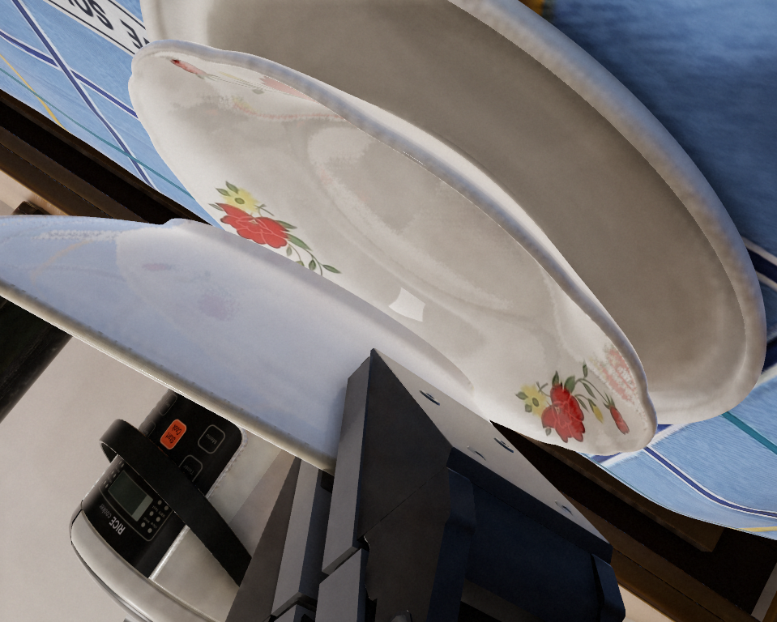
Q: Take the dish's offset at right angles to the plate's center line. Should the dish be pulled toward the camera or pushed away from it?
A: pushed
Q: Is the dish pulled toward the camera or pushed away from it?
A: pulled
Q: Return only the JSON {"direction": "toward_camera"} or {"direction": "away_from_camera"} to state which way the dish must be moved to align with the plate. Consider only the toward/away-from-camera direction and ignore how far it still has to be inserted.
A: {"direction": "away_from_camera"}
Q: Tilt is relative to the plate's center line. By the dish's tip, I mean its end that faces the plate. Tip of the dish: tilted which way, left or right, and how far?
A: 7° to the left
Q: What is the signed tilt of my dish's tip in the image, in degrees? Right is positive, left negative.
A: -7°
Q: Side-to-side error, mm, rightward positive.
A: -7 mm
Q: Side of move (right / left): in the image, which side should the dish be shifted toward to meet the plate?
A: Right
